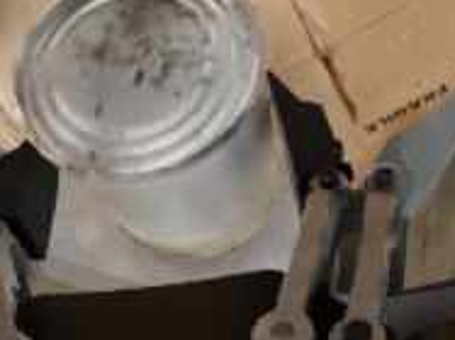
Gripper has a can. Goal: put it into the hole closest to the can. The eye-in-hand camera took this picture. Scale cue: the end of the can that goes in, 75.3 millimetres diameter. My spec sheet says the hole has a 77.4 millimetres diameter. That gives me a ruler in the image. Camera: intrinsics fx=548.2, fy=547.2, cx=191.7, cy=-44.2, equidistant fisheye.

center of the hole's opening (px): (188, 186)
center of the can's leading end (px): (191, 176)
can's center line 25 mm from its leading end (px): (181, 153)
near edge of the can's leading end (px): (175, 260)
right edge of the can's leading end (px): (280, 186)
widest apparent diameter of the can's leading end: 176 px
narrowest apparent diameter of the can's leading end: 155 px

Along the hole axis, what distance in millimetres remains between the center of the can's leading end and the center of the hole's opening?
Can't tell exactly at this size: probably 20 to 48 mm. A closer look would settle it.
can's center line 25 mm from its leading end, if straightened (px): (197, 149)
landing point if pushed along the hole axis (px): (185, 201)

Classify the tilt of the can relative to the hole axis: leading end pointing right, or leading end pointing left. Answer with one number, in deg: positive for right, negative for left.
13

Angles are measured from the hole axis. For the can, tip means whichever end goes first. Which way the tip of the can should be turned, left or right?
It should be turned to the left.

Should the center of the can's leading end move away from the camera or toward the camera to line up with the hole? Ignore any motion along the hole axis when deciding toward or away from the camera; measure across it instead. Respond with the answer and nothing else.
away

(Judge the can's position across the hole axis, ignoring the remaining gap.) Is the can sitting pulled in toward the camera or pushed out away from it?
Pulled in toward the camera, 8 mm.

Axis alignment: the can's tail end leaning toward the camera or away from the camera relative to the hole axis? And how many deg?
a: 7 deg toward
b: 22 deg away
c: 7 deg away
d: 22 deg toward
a

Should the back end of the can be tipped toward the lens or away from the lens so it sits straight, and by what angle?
Away from the lens, 7°
